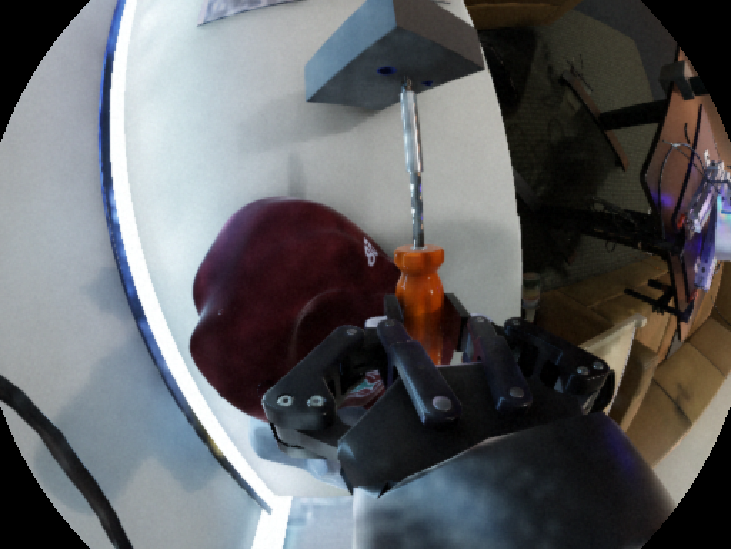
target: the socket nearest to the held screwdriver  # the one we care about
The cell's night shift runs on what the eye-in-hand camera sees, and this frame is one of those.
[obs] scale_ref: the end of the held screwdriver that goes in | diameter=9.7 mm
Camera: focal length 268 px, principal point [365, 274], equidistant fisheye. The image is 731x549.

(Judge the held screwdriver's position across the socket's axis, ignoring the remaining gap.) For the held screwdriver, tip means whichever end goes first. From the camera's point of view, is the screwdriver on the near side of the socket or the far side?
The near side.
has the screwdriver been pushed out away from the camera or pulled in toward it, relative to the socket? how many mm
pulled in toward the camera, 5.2 mm
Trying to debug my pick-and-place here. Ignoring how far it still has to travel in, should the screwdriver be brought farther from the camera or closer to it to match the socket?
Farther
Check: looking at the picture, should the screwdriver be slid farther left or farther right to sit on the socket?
Farther left
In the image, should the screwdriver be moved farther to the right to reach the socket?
No
